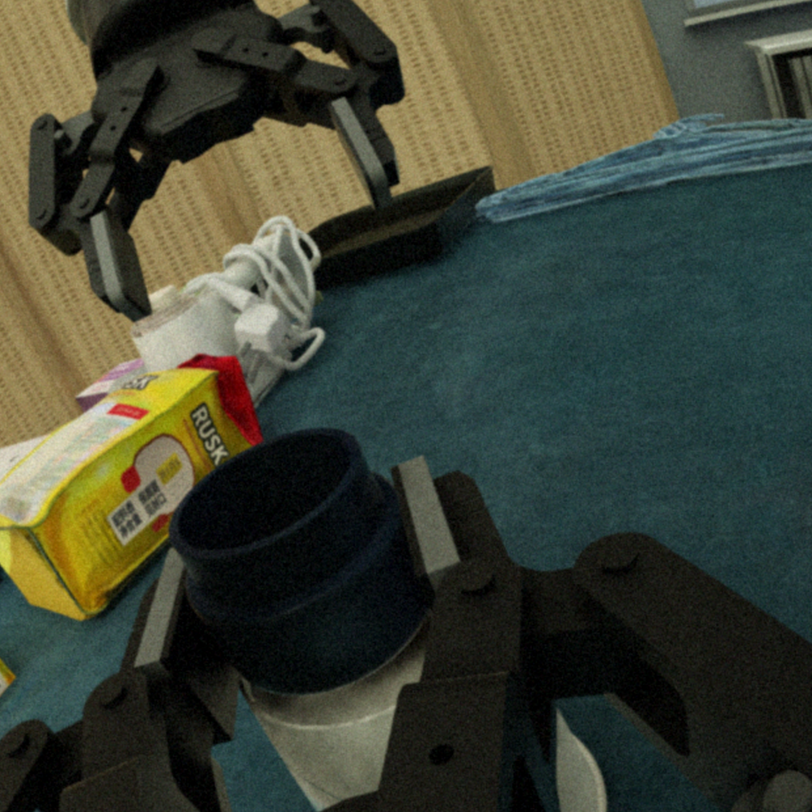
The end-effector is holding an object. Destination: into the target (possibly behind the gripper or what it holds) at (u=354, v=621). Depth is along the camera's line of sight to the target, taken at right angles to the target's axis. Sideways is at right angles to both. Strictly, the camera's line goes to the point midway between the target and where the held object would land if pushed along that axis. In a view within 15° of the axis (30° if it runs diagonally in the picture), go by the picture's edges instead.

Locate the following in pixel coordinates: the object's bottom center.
(332, 615)

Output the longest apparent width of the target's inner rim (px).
259 px

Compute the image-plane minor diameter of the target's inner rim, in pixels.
160 px

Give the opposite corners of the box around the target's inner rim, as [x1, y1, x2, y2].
[241, 536, 478, 726]

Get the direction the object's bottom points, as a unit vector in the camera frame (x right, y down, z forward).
[0.36, 0.82, 0.44]

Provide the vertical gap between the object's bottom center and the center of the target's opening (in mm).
6.0 mm

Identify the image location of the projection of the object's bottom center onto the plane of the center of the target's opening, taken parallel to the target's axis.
(344, 636)

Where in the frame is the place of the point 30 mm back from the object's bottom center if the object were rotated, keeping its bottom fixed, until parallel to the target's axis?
(259, 491)

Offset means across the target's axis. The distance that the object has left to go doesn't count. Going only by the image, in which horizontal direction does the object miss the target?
Leftward

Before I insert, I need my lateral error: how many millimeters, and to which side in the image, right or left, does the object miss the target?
3.2 mm, left

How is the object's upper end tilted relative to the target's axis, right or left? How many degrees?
Right, 1°

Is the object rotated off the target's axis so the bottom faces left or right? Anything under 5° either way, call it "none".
none

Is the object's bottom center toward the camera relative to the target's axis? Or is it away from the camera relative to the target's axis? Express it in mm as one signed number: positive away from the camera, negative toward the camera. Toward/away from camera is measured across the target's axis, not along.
-2.6

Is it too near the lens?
Yes

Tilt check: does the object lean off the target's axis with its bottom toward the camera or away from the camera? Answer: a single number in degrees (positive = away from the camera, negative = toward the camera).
+1

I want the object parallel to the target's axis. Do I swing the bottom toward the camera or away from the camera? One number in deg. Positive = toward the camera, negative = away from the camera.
+1
